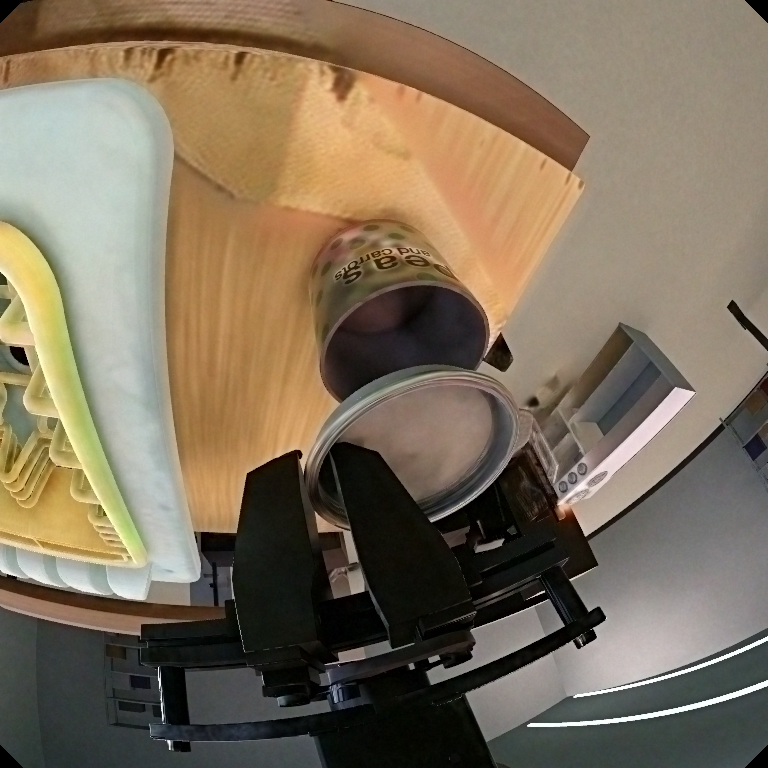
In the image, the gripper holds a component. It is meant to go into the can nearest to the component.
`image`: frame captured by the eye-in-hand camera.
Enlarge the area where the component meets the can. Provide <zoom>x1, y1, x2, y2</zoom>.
<zoom>200, 250, 580, 630</zoom>
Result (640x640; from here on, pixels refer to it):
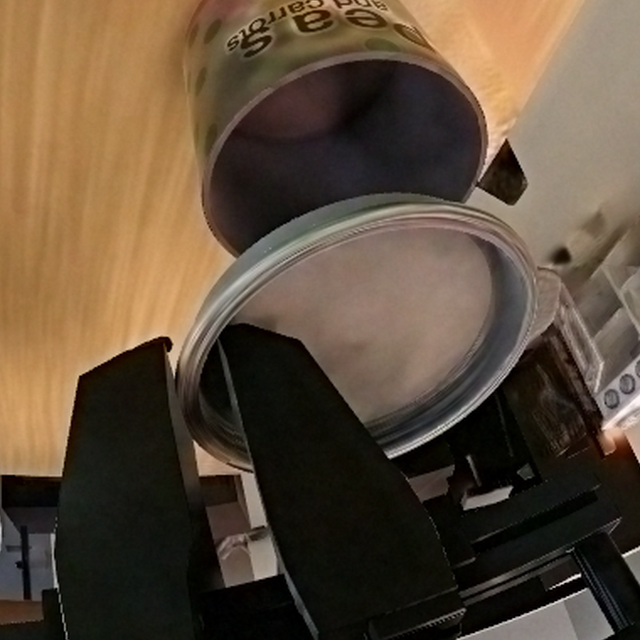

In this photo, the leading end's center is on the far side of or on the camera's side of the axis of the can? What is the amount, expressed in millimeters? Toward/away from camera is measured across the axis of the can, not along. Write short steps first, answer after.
Leading end at (354, 333), can at (351, 183)
Gap along the axis ≈ 33.8 mm
Pushed straight in, it lands at (310, 201)
Its miss has a component of 2.9 px away from the camera
Scale that way ≈ 3.33 px/mm
Offset = 2.9 / 3.33 = 0.9 mm
Answer: 0.9 mm to the far side

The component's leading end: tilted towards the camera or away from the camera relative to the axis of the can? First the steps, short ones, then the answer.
If it were straight, the component would be seen about 59° from end-on
It's seen about 51° from end-on
Its rear end leans 59 - 51 = 8° towards the camera, so its leading end points away from the camera
Answer: Away
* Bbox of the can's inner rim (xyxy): [211, 61, 482, 276]
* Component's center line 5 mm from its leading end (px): (364, 353)
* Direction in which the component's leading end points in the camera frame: [-0.28, -0.57, 0.77]
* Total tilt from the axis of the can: 10°
